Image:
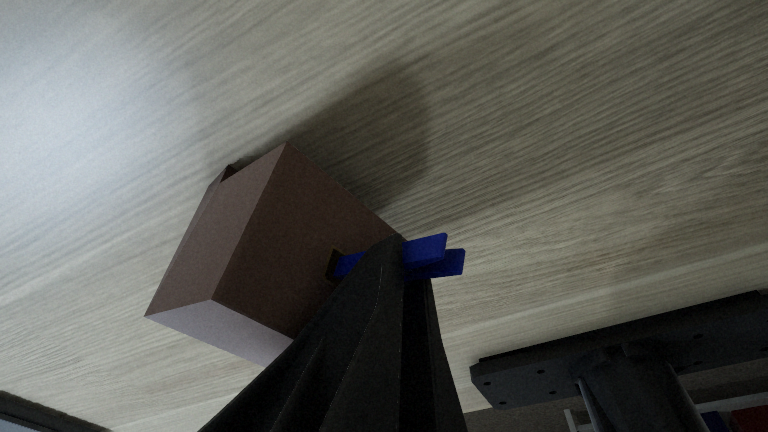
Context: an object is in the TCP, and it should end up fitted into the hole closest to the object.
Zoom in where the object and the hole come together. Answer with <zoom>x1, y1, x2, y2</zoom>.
<zoom>270, 230, 420, 380</zoom>
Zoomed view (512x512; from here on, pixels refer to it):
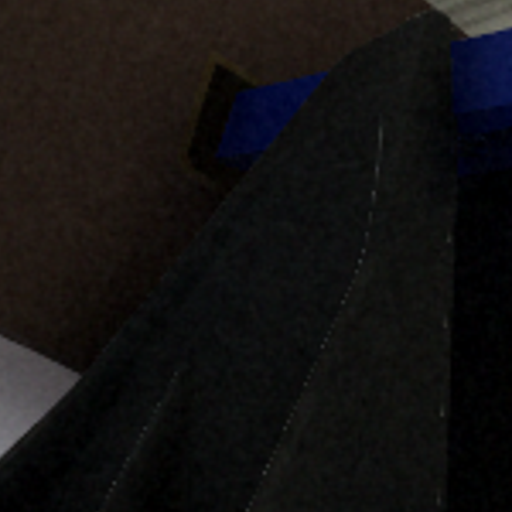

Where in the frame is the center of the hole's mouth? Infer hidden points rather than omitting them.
[249, 140]

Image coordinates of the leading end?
[256, 146]

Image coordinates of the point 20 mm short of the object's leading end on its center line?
[401, 120]

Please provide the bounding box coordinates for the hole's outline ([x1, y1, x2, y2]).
[184, 58, 307, 222]

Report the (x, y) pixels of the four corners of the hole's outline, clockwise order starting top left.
[217, 58], [307, 121], [280, 222], [184, 162]

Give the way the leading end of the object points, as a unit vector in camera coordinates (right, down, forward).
[-0.73, 0.21, 0.65]

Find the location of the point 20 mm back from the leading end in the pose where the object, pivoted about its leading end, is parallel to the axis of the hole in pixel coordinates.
[402, 110]

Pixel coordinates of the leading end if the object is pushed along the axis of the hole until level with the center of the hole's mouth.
[237, 150]

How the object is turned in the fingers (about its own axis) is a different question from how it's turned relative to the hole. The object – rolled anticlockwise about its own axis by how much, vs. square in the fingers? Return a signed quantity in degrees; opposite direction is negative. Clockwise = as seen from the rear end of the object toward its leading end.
1

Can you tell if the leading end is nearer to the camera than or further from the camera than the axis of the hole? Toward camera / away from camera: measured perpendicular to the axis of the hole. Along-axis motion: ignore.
nearer

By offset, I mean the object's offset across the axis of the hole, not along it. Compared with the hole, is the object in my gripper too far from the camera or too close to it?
It's too close to the camera.
